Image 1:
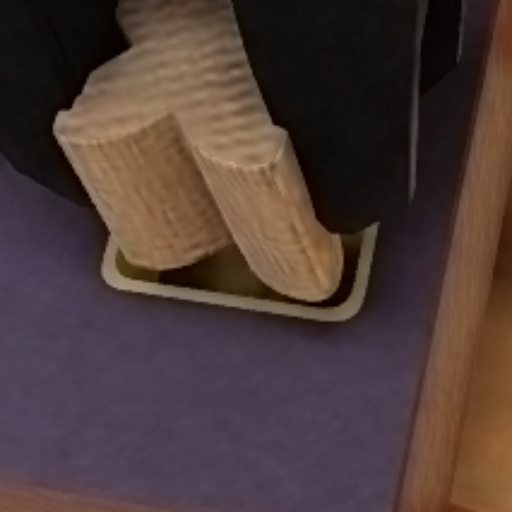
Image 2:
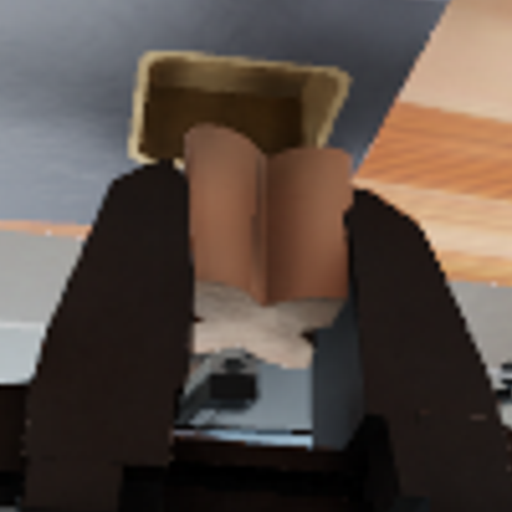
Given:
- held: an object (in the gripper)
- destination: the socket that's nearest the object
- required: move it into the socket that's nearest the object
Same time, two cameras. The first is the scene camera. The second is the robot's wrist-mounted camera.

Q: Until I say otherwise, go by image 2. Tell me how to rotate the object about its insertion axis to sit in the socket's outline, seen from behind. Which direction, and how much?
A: Counterclockwise, 5 degrees
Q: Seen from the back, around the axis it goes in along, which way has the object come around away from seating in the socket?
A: Clockwise
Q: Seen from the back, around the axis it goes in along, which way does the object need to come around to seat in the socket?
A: Counterclockwise
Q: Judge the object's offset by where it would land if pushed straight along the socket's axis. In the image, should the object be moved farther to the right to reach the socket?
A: No
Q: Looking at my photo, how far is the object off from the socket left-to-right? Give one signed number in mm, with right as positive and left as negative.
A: +3 mm
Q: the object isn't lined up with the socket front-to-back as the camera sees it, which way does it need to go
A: forward, toward the camera
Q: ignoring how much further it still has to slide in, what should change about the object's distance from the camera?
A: make it closer
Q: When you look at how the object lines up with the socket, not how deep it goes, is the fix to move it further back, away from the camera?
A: No
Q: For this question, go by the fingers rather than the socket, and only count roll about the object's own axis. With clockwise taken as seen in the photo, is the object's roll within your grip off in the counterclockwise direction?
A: No
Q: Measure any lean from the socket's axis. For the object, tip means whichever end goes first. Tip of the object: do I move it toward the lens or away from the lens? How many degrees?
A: Toward the lens, 4°
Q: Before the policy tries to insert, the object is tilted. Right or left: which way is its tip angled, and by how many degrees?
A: Right, 2 degrees
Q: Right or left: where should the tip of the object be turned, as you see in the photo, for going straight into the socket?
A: left
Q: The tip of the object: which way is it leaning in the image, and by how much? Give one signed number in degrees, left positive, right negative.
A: -2°
